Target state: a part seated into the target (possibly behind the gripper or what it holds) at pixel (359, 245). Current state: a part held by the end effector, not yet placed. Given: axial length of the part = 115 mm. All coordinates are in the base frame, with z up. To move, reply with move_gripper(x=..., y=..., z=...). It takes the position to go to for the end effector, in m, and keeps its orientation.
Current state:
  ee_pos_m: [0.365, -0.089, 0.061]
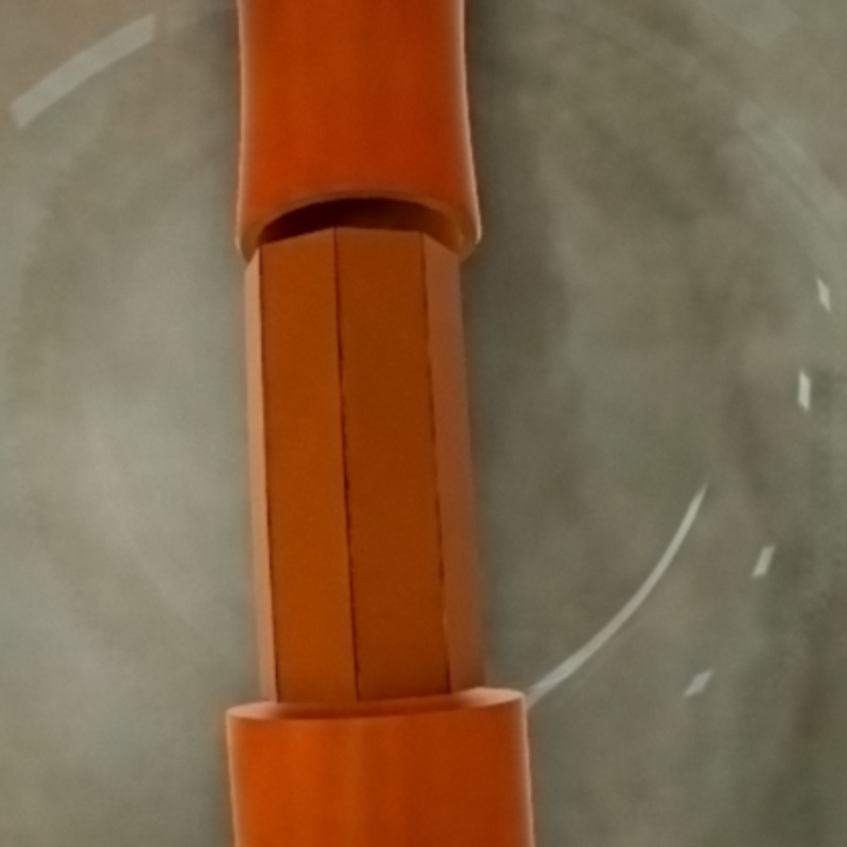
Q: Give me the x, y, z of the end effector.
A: [0.365, -0.089, 0.061]
